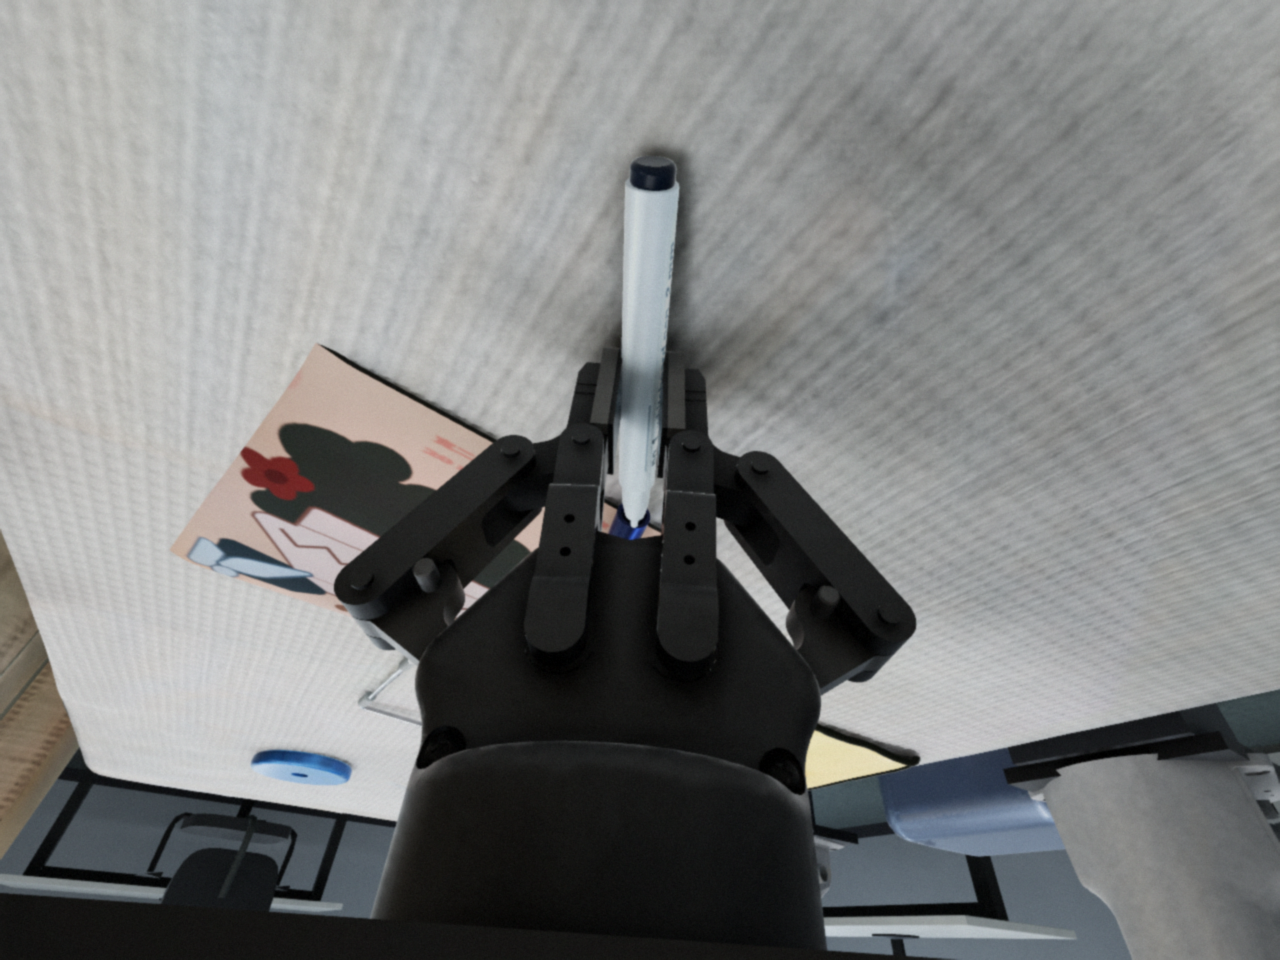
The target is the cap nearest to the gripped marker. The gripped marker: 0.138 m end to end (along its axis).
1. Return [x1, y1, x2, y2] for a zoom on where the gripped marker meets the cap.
[580, 450, 690, 560]
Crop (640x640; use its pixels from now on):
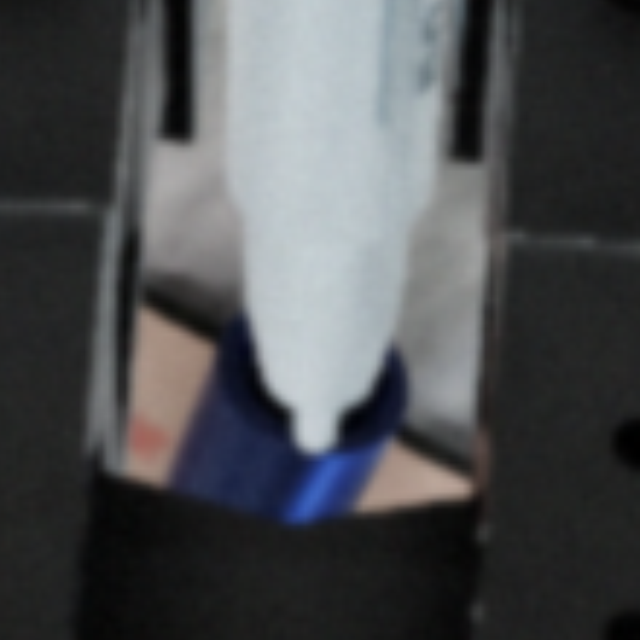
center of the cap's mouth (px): [314, 370]
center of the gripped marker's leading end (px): [315, 436]
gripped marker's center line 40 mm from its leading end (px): [337, 23]
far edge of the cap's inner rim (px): [340, 316]
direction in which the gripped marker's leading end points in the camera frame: [-0.04, 0.71, 0.71]
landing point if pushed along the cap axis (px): [304, 460]
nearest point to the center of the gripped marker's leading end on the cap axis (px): [326, 346]
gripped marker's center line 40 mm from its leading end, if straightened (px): [484, 73]

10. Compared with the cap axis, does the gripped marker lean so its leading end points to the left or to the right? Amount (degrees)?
right, 14 deg

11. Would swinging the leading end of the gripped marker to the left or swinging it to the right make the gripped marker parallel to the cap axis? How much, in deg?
left, 14 deg

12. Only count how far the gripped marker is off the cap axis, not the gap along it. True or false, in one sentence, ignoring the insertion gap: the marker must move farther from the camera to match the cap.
True, it must move farther from the camera.

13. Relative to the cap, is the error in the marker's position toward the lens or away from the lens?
Toward the lens
